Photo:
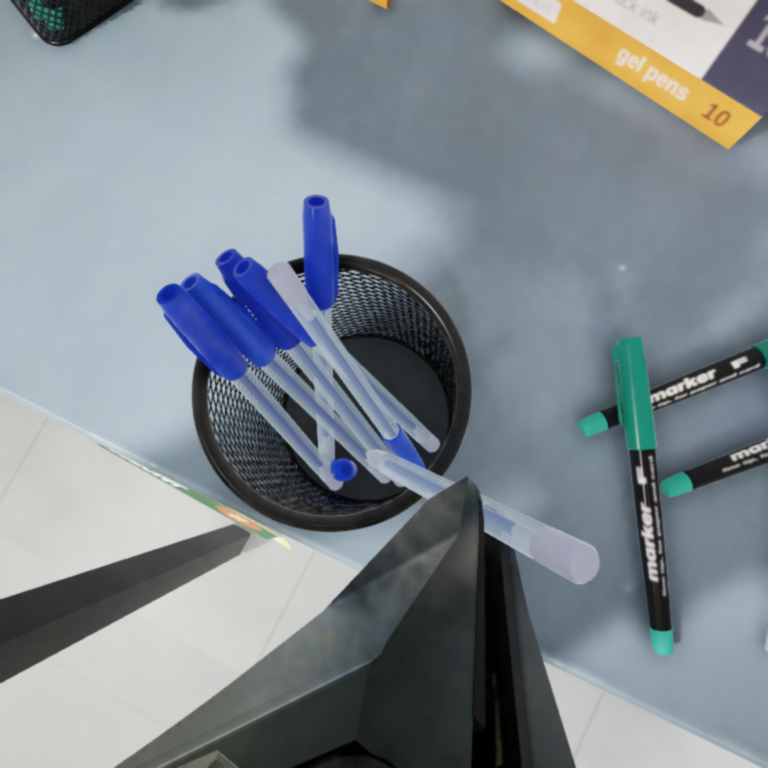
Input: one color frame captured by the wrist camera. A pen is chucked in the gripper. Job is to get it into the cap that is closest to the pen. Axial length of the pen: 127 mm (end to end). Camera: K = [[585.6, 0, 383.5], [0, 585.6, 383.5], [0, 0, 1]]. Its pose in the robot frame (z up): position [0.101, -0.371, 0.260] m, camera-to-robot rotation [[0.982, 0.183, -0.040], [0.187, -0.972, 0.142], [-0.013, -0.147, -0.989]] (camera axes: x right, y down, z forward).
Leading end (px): (365, 452)
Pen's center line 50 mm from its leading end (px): (416, 478)
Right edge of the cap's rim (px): (351, 469)
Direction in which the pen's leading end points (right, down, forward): [-0.34, -0.05, 0.94]
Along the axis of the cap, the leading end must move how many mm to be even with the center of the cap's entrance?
Hard to tell when looking along the axis: probably 1 to 27 mm. A side view would help.
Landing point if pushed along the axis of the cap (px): (367, 453)
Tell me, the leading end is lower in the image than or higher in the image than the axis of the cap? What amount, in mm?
Higher, 6.6 mm
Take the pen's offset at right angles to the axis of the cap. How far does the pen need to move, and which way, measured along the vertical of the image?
6.6 mm toward the bottom
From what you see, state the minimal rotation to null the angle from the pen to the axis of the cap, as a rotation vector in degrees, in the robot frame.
[-7, -23, 0]
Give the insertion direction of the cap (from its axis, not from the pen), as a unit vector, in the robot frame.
[0.00, 0.00, -1.00]
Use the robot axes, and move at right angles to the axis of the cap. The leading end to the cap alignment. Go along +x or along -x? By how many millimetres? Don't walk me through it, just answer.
-x, 8.8 mm
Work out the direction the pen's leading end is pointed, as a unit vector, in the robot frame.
[-0.38, 0.12, -0.92]
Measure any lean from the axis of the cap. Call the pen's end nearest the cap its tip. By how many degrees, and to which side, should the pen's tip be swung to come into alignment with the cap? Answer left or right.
20.7 degrees, right
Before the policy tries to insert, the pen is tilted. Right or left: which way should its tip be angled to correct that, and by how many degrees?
Right, 20.7 degrees
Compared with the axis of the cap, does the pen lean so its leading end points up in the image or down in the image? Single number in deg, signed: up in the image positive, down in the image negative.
10.8
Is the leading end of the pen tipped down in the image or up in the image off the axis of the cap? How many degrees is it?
Up, 10.8°
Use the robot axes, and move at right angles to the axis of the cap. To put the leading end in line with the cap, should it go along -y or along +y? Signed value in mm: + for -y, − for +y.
8.4
